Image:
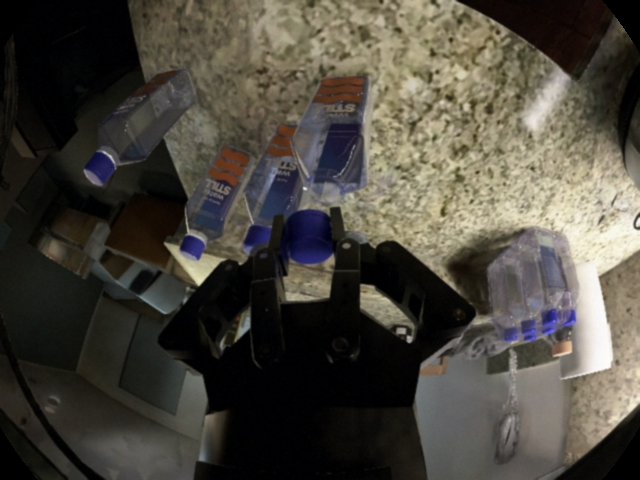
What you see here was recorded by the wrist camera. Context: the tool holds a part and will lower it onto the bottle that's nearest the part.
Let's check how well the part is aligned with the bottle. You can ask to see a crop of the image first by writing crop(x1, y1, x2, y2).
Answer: crop(250, 190, 350, 290)
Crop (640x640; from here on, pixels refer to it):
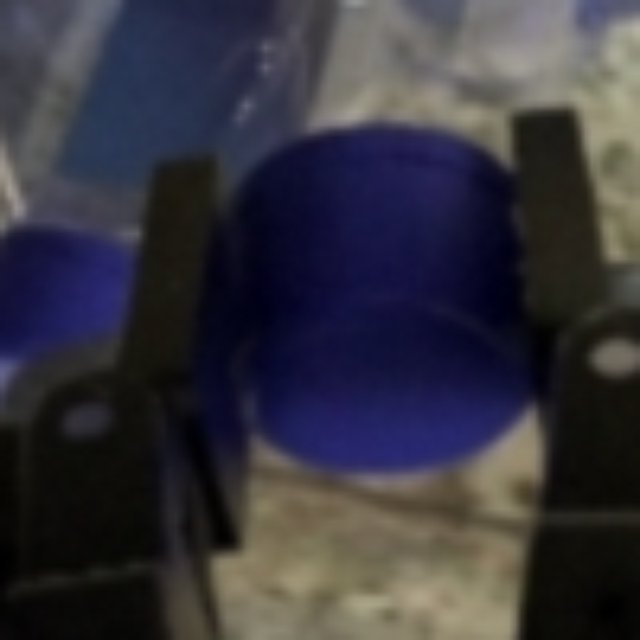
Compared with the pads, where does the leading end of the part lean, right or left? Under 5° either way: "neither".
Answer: neither
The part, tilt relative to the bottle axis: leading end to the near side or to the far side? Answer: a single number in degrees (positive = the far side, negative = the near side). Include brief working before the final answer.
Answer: If it were straight, the part would be seen about 57° from end-on
It's seen about 51° from end-on
Its back end leans 57 - 51 = 6° to the near side, so its leading end points to the far side
Answer: 6
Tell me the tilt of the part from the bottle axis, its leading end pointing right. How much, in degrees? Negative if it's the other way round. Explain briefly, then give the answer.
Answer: Leading end at (377, 225)
20 mm back along its center line: (384, 385)
If it were straight, that would be at (334, 390)
The difference has a component of 47.4 px right
At about 10.24 px/mm, that's 47.4 / 10.24 = 4.6 mm
Its back end leans asin(4.6 / 20) = 13° that way, so its leading end points left
Answer: -13
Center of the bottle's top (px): (438, 145)
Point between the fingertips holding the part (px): (375, 219)
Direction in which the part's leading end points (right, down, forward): [-0.06, -0.81, 0.58]
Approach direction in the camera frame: [0.19, -0.84, 0.51]
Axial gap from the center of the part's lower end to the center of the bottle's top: 12.9 mm
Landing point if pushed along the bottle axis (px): (401, 129)
